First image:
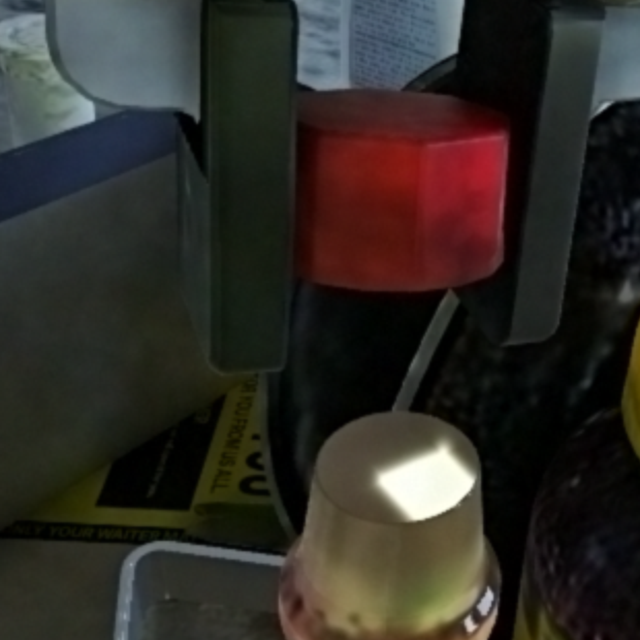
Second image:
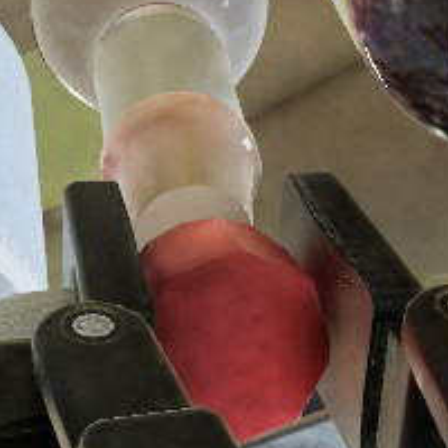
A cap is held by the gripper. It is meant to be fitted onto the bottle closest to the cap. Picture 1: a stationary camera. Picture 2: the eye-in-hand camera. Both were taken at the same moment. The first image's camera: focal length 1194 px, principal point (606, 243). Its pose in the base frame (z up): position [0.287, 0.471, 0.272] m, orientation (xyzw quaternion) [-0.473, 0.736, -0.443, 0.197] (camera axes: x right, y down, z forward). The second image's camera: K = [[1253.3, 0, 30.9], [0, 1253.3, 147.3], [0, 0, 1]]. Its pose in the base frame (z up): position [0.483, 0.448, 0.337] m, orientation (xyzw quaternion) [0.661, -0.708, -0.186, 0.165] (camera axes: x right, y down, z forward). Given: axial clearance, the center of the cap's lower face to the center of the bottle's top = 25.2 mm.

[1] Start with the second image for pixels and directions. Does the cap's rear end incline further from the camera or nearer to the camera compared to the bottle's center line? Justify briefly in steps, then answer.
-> If it were straight, the cap would be seen about 37° from end-on
It's seen about 24° from end-on
Its rear end leans 37 - 24 = 13° nearer to the camera, so its leading end points further from the camera
Answer: nearer
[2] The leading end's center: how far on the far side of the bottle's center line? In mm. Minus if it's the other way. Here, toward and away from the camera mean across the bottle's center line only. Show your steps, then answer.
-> The second image: leading end at (208, 307), bottle at (192, 236)
The first image: leading end at (385, 250), bottle at (398, 464)
Let g be the gap along the axis, d the offset away from the second image's camera, and s the offset to the right in the second image
s ≈ 0.3 mm
In the second image it looks 9.4 mm out along the axis: 0.55 g + 0.83 d = 9.4
In the first image it looks 21.5 mm out along the axis: 0.73 g - 0.59 d + 0.35 s = 21.5
Solving: g = 25.0 mm, d = -5.3 mm
Answer: -5.3
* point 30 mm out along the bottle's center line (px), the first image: (410, 237)
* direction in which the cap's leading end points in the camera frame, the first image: [-0.09, 0.95, 0.29]
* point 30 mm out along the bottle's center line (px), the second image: (216, 363)
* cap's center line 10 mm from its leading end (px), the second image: (224, 337)
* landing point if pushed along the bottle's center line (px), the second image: (189, 206)
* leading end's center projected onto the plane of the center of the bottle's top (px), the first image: (378, 434)
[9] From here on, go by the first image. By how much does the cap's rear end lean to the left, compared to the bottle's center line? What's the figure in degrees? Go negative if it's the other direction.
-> 0
